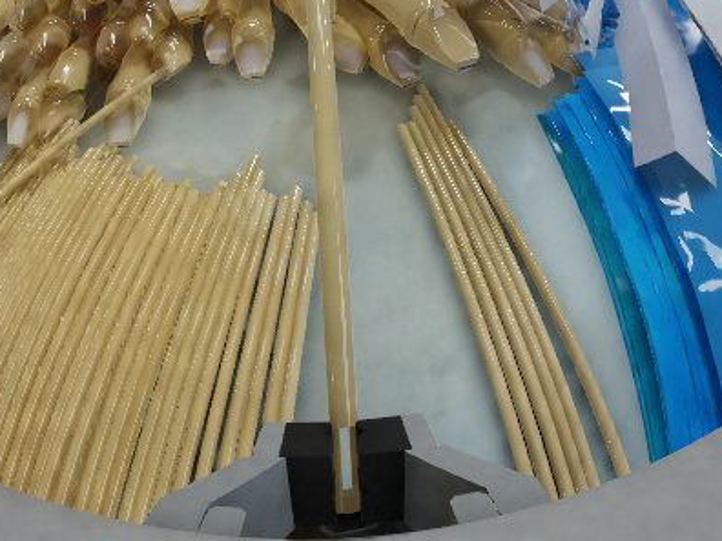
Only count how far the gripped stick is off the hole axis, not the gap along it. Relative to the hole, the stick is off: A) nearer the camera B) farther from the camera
A
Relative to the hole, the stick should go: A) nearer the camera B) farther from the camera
B
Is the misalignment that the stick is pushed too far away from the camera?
No
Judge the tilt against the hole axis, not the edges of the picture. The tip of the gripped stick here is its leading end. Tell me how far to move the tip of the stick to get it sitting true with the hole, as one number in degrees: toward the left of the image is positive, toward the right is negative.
-5°
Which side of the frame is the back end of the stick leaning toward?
Right
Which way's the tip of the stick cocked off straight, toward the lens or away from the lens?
Toward
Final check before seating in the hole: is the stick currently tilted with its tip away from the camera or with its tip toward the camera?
It is tilted with its tip 4° toward the camera.
